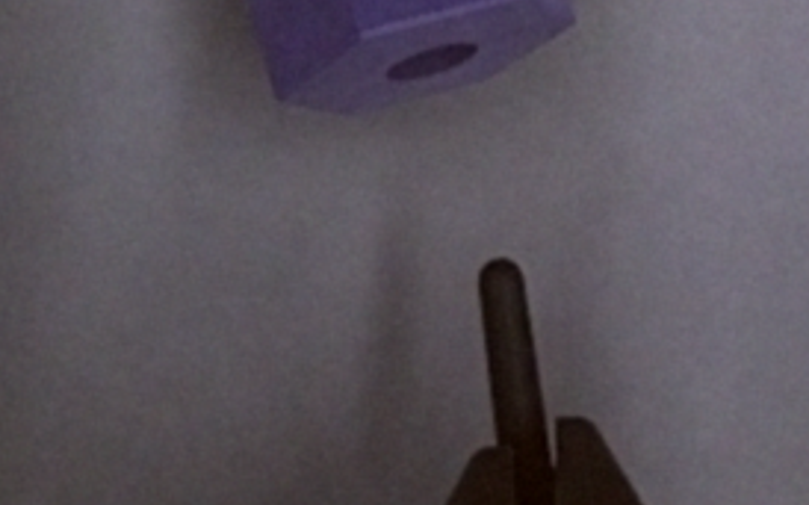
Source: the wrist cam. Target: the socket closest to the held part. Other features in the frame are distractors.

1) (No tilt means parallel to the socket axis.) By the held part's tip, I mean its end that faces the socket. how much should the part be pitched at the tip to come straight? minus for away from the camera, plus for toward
-22°
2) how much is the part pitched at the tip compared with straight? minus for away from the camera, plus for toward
+22°
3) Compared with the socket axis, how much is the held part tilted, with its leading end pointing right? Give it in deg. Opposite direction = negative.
9
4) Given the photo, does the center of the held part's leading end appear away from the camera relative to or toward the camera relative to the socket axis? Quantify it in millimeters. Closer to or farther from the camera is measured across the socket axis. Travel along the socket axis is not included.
7.6 mm away
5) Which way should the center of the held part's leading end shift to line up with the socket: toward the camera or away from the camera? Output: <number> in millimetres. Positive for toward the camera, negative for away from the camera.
7.6
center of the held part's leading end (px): [497, 259]
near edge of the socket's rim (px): [428, 49]
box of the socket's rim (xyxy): [385, 42, 478, 80]
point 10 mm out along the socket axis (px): [467, 173]
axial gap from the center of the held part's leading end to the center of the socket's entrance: 16.7 mm
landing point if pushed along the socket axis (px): [441, 81]
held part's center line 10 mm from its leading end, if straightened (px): [533, 373]
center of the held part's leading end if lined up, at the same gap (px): [491, 252]
